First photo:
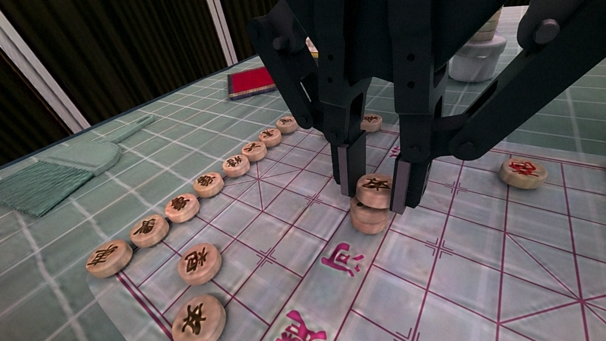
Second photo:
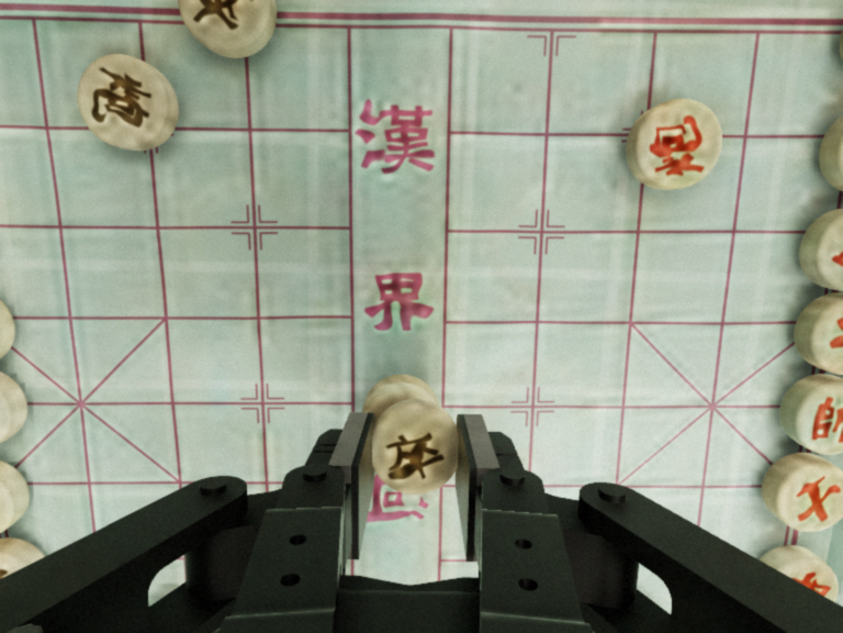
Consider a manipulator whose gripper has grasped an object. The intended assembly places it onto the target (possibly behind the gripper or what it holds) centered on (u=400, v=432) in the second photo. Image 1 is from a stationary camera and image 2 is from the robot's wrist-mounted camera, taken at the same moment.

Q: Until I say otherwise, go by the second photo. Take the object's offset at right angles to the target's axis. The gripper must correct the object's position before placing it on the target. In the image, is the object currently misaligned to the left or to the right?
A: To the right
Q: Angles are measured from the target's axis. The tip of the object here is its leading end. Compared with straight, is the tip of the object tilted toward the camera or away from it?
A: The tip is tilted 9° away from the camera.
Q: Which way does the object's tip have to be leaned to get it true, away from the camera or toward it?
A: Toward
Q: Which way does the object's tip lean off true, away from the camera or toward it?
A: Away
